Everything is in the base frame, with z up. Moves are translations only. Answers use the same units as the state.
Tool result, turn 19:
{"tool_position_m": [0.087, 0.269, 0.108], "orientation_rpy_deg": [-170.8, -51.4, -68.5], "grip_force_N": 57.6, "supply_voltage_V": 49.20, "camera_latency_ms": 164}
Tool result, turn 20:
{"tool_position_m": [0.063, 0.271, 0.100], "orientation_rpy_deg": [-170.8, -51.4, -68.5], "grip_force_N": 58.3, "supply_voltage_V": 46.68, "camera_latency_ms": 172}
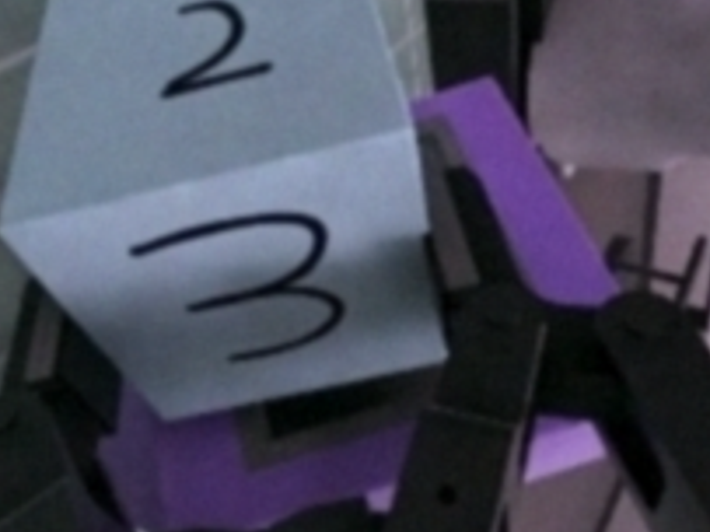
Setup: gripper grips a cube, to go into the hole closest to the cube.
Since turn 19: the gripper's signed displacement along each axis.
[-0.024, 0.002, -0.008]
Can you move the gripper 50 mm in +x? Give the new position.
[0.113, 0.271, 0.100]
